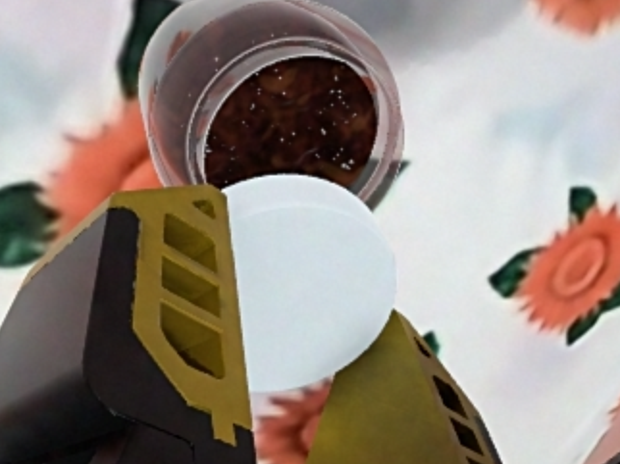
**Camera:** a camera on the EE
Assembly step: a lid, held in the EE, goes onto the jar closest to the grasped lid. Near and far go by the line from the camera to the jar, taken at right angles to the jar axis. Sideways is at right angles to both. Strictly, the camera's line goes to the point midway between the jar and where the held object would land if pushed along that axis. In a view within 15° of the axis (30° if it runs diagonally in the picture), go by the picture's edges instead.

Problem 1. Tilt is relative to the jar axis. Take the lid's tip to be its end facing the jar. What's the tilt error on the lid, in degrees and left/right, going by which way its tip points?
6° right
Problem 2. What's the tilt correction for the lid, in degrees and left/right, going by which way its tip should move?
6° left
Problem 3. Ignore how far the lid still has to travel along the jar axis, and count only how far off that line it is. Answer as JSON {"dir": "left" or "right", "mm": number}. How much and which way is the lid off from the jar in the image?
{"dir": "left", "mm": 22}
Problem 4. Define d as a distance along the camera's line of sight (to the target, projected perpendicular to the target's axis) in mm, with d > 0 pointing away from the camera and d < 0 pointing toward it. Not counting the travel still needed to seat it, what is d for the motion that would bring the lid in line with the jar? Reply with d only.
-20
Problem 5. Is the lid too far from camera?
Yes
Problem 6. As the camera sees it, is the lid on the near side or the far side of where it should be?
the far side
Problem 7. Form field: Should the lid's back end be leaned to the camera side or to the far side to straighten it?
The back end should be leaned 2° to the camera side.
